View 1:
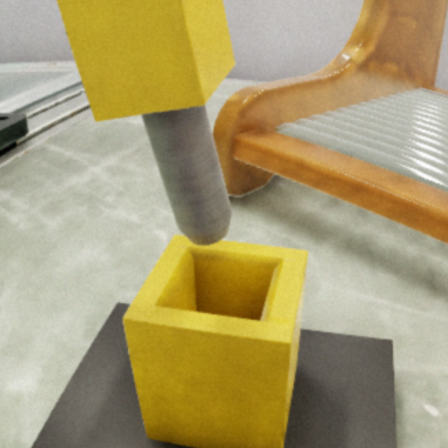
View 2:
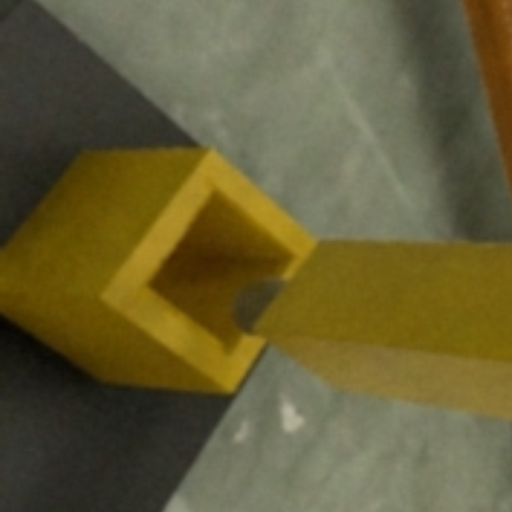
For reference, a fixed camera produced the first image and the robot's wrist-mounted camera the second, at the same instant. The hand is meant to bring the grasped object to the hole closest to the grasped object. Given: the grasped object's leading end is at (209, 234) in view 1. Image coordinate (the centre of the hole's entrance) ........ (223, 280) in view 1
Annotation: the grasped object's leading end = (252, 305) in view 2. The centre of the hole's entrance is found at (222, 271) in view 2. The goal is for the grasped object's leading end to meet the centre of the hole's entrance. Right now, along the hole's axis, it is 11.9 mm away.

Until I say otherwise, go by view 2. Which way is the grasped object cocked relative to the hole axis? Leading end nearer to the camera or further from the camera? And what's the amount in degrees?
Further, 14 degrees
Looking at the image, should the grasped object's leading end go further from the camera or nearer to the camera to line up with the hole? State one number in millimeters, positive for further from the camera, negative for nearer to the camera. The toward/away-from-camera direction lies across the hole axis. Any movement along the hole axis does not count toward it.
3.5
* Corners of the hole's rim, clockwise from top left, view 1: (189, 248), (280, 259), (265, 319), (158, 304)
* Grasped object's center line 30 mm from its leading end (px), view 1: (152, 30)
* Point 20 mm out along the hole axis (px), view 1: (223, 167)
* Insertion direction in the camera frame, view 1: [-0.08, 0.82, 0.56]
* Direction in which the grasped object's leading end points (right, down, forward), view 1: [0.13, 0.75, 0.65]
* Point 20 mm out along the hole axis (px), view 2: (317, 274)
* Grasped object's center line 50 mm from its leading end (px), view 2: (443, 325)
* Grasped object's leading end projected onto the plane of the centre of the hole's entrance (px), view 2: (196, 303)
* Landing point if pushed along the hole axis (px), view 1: (211, 300)
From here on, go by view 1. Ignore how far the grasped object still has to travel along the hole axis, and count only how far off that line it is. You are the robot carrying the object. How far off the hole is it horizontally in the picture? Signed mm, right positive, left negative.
-2.1 mm
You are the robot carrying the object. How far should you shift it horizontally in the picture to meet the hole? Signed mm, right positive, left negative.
+2.1 mm
